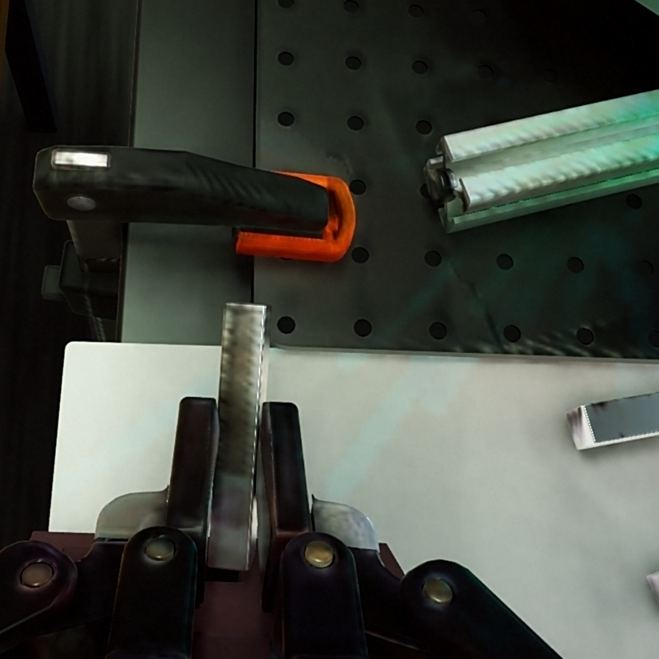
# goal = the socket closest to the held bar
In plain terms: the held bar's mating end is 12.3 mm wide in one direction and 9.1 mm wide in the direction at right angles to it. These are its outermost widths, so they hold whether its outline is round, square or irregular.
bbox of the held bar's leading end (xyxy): [206, 551, 255, 573]
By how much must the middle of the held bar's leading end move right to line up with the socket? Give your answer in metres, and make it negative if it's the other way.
-0.0035
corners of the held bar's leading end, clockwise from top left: (215, 551), (255, 556), (248, 573), (206, 569)
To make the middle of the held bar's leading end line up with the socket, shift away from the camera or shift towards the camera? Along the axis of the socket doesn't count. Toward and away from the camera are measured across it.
away
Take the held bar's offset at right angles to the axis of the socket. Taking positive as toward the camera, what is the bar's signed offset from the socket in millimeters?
+4.7 mm
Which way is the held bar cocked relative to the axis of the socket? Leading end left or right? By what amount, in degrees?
right, 0.4°
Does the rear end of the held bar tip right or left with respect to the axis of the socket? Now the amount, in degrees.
left, 0.4°
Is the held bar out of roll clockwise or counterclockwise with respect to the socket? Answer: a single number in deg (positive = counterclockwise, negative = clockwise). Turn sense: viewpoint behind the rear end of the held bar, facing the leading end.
-12.6
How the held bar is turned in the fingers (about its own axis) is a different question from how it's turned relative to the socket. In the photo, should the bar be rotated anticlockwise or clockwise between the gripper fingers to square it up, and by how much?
It should be rotated 10.0° anticlockwise between the fingers.
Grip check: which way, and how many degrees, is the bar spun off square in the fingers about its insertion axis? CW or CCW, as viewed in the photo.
CW 10.0°
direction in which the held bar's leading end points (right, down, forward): [-0.07, 1.00, 0.02]
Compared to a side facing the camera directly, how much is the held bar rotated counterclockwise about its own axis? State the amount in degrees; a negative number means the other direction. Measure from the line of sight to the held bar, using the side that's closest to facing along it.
-7.3
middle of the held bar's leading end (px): (231, 562)
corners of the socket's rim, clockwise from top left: (188, 550), (239, 552), (244, 582), (189, 580)
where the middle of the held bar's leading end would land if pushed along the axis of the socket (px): (230, 576)
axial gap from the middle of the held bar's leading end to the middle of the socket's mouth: 0.0033 m
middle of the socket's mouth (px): (215, 565)
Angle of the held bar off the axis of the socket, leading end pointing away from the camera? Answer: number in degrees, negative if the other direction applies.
-5.0
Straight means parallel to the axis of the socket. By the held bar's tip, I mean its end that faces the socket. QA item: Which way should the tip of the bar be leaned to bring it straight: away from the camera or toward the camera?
The tip should be leaned 5.0° away from the camera.
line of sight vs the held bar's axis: 70.3°
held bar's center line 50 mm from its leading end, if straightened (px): (248, 338)
